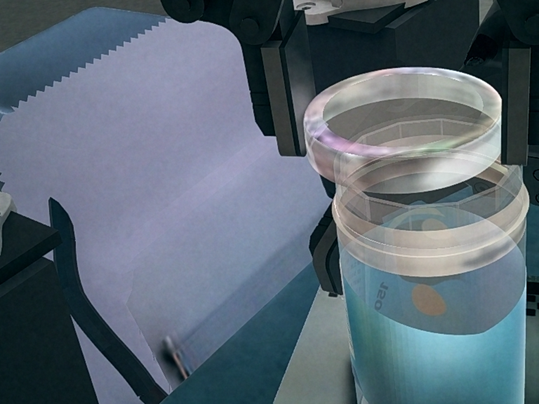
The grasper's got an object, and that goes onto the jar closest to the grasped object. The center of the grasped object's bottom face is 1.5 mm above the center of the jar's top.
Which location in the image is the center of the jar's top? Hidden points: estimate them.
[426, 161]
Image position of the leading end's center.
[403, 141]
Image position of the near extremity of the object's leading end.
[405, 193]
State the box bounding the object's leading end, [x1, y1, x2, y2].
[307, 97, 503, 193]
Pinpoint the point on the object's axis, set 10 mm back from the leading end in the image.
[401, 110]
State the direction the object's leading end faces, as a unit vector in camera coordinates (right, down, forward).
[0.13, 0.84, 0.53]
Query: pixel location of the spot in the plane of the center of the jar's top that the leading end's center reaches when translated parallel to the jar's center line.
[403, 146]
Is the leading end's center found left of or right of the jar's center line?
Left
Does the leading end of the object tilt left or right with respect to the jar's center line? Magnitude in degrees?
0°
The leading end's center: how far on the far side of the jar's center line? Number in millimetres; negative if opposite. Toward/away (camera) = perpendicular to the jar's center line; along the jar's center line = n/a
9.2
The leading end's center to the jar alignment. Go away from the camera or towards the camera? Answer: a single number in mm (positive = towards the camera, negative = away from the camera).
9.2
